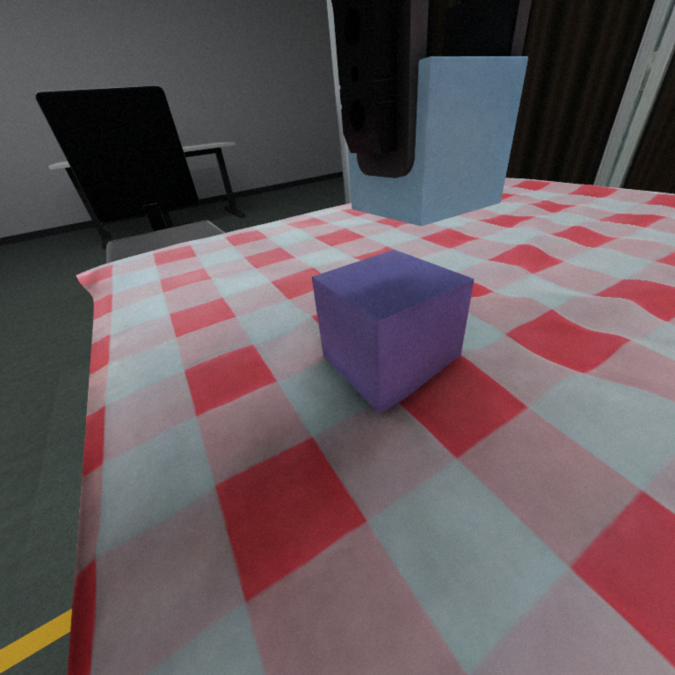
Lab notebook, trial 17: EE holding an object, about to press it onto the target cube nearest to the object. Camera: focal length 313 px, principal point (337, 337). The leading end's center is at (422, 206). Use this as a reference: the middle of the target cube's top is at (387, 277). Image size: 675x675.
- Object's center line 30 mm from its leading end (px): (428, 96)
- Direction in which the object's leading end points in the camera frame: [0.09, 0.83, 0.56]
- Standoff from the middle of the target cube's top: 31.8 mm
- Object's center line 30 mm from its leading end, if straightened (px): (428, 96)
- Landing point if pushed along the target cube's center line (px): (417, 290)
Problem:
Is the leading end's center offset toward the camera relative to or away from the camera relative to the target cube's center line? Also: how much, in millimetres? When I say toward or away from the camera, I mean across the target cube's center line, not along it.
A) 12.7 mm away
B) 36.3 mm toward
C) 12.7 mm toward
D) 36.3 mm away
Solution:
C
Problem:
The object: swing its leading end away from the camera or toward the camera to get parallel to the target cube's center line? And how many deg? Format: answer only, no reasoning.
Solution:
Away, 1°
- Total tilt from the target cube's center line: 1°
